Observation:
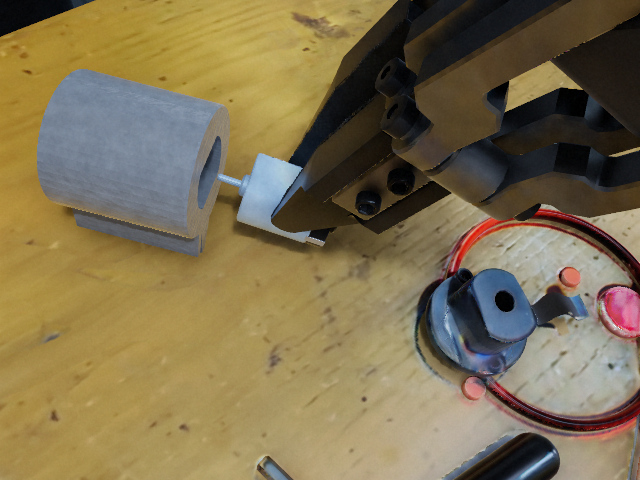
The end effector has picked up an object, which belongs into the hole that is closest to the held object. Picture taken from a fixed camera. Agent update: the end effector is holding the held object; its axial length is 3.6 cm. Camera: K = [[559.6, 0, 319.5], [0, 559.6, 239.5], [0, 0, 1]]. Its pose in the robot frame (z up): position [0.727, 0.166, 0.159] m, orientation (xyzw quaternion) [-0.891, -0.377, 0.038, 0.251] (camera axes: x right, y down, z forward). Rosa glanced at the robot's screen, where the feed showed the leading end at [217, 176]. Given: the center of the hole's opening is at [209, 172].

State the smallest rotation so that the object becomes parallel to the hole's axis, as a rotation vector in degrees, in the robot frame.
[4, -7, 0]
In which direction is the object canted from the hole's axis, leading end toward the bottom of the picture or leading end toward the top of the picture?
Up
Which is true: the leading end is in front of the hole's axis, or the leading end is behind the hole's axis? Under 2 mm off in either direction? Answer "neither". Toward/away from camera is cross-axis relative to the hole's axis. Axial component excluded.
neither
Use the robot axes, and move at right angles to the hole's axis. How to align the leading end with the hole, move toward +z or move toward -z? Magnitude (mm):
0 mm
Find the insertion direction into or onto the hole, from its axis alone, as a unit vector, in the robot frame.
[-0.85, -0.52, 0.00]
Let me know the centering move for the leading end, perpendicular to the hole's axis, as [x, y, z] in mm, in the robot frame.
[-0.1, 0.2, 0.3]
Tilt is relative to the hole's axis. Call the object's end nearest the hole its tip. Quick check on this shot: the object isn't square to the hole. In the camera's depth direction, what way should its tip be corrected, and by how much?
Away from the camera, 7°
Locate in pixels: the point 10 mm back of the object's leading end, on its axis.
[252, 188]
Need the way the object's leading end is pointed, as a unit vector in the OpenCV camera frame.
[-0.94, -0.31, -0.12]
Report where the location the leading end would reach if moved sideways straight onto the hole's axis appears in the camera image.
[218, 175]
